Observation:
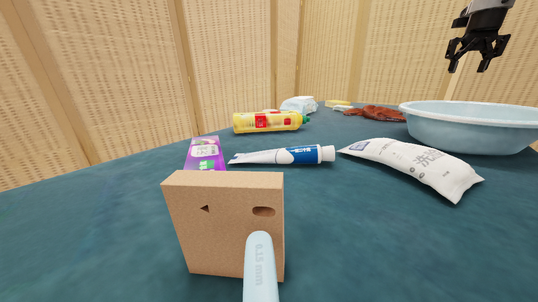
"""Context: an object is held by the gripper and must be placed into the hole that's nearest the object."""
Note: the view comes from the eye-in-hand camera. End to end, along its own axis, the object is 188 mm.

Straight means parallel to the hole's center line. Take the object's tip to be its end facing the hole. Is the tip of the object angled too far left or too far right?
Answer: Too far left
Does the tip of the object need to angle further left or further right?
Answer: Further right
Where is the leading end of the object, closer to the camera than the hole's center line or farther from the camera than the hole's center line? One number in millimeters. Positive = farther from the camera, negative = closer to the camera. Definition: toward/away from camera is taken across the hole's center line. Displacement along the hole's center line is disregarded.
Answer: 0.7
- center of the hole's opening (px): (263, 211)
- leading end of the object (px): (259, 231)
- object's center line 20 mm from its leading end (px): (259, 265)
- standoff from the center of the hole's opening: 16.2 mm
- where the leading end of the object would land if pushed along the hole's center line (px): (263, 212)
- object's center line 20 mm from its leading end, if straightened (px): (252, 264)
